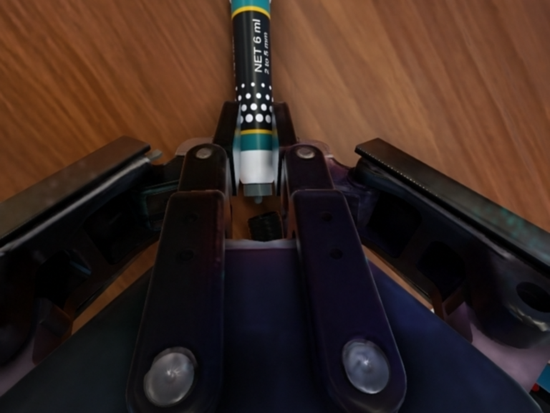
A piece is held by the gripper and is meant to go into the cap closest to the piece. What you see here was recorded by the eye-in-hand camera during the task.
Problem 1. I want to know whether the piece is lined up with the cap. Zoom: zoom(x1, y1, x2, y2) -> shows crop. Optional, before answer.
zoom(160, 110, 320, 270)
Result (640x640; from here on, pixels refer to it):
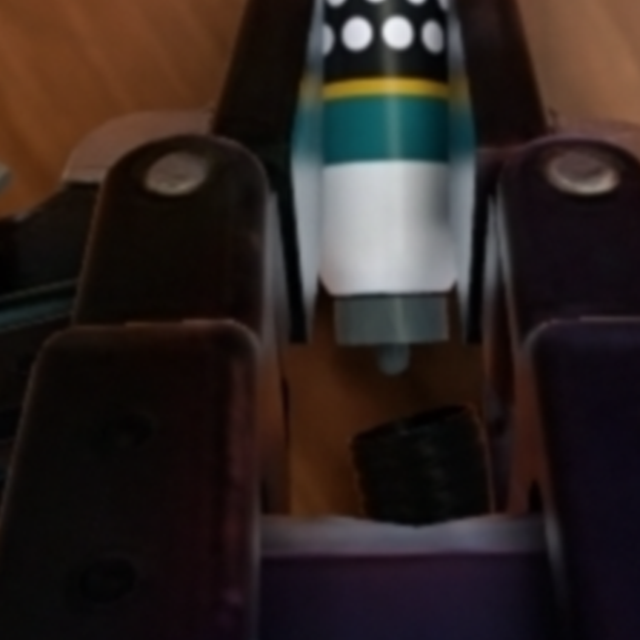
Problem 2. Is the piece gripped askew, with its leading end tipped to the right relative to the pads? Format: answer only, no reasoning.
Yes
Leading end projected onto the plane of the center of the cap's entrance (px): (407, 423)
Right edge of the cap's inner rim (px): (468, 406)
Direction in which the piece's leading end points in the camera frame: [0.04, 1.00, 0.07]
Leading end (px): (393, 374)
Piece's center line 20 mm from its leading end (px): (386, 197)
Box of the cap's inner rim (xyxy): [350, 405, 468, 442]
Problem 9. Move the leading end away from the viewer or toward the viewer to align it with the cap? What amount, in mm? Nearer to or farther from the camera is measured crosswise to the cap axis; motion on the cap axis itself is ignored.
Hard to tell from this view: probably between 7 mm toward and 5 mm away. A closer look or another angle would help.
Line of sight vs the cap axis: 83°
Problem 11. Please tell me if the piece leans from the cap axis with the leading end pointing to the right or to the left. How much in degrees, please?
14° left
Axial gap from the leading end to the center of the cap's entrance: 6 mm
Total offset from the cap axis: 0 mm
